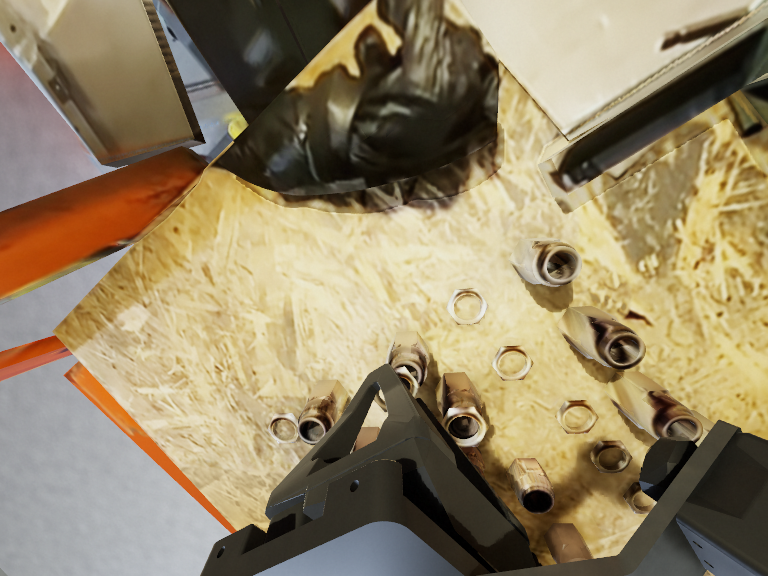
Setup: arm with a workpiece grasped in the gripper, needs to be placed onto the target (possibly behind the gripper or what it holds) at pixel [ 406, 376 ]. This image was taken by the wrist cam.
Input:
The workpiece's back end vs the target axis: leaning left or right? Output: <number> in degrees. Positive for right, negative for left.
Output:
16
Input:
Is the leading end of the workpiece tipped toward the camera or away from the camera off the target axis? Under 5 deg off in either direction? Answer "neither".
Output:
neither
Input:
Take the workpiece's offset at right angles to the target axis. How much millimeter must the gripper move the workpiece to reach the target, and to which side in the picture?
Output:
6.8 mm to the right
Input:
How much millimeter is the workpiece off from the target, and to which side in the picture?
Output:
6.8 mm to the left
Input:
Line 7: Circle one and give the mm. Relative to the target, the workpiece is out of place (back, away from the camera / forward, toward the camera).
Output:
Back, away from the camera, 3.2 mm
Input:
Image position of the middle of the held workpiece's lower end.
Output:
[394, 388]
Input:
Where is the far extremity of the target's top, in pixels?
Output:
[405, 392]
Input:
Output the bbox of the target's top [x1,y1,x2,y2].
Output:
[389, 359, 424, 392]
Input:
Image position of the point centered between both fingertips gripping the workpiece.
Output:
[395, 387]
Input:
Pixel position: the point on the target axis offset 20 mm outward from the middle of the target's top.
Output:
[406, 394]
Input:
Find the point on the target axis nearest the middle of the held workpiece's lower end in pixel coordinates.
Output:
[406, 384]
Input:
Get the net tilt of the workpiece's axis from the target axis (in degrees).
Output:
17
